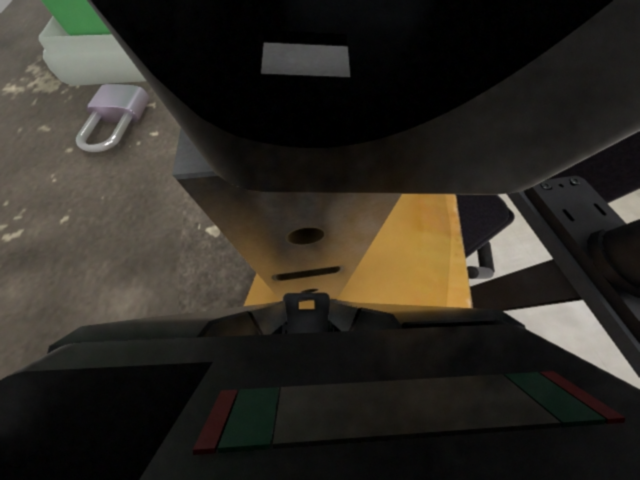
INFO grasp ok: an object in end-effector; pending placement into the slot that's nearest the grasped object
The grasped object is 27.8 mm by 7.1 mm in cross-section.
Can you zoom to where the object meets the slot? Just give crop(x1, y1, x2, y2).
crop(260, 230, 390, 360)
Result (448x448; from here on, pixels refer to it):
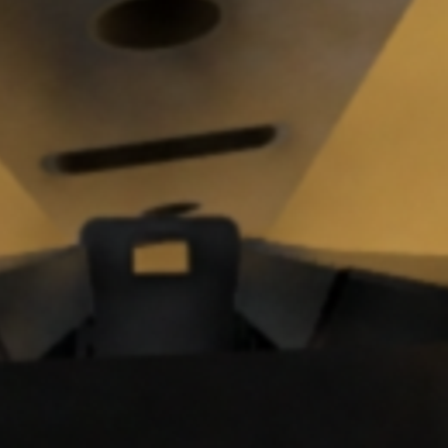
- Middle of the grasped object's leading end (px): [160, 215]
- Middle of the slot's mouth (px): [167, 150]
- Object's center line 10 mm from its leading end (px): [161, 285]
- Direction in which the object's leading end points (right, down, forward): [-0.04, -0.92, 0.38]
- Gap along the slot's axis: 7.6 mm
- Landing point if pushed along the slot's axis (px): [153, 166]

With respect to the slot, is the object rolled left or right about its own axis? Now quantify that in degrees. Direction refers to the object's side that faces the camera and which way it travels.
Right, 10.1°

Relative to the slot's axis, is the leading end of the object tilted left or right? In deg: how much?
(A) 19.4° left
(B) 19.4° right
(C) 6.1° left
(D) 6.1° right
D

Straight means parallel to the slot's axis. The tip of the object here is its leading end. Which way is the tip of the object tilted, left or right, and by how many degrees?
Right, 6.1 degrees

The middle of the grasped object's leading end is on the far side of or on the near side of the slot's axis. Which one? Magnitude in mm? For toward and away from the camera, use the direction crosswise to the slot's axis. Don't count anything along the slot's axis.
Far side, 7.9 mm

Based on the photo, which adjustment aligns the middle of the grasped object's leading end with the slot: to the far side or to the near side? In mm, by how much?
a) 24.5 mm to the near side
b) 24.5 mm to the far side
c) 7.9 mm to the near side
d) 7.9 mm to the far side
c

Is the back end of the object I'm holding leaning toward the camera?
No.

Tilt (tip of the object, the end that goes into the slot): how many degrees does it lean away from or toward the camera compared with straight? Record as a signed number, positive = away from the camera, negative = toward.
-2.4°
